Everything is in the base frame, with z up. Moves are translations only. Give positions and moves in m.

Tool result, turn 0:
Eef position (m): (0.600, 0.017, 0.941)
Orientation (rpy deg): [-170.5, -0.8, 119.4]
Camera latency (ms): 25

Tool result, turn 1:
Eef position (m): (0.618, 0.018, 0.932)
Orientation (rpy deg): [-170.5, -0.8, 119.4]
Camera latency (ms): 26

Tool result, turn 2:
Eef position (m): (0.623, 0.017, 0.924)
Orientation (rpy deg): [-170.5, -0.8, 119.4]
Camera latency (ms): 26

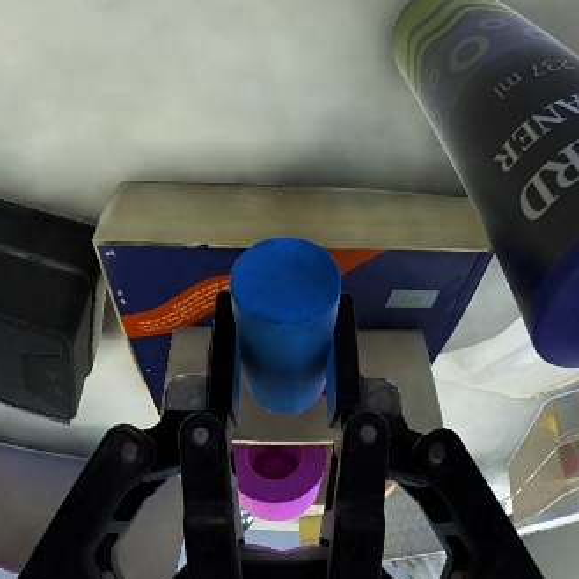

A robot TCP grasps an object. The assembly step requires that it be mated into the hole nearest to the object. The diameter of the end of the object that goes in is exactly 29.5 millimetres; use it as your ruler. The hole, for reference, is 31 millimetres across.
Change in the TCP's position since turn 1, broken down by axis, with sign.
(0.005, -0.001, -0.008)
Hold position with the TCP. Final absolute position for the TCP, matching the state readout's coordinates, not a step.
(0.623, 0.017, 0.924)
